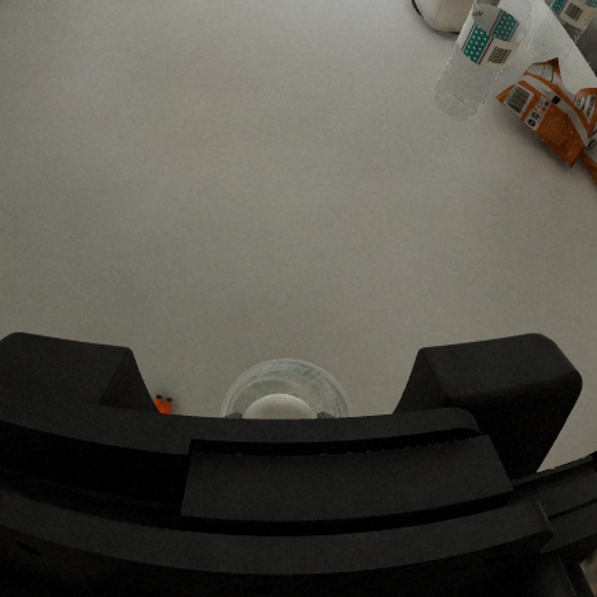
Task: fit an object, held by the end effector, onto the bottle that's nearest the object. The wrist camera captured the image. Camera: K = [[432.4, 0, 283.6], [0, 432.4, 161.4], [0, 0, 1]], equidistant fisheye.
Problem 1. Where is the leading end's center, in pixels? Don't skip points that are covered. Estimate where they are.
[279, 429]
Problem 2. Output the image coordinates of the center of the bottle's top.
[297, 422]
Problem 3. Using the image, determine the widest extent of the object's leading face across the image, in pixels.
78 px
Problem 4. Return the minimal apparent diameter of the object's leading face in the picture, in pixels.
72 px
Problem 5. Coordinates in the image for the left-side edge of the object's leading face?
[240, 428]
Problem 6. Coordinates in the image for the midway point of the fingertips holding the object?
[276, 421]
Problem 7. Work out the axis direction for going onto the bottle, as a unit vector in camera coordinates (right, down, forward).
[-0.08, 0.55, 0.83]
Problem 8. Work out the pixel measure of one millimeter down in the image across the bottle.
2.5
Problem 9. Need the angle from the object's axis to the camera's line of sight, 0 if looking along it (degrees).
7 degrees
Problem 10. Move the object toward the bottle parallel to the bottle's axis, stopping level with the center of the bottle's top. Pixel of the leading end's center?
[278, 429]
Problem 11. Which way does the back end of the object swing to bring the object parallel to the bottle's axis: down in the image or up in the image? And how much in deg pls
Hard to tell from this view: somewhere between 24 degrees up and 14 degrees down. A closer look or another angle would help.
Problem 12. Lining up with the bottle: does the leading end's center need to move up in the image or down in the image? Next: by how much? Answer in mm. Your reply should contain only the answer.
up, 2.9 mm
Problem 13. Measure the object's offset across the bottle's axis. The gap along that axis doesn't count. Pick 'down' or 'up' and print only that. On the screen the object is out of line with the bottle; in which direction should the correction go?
up
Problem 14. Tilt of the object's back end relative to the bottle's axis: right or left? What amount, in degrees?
Unclear from this view: somewhere between 25 degrees left and 13 degrees right. A closer look or another angle would help.
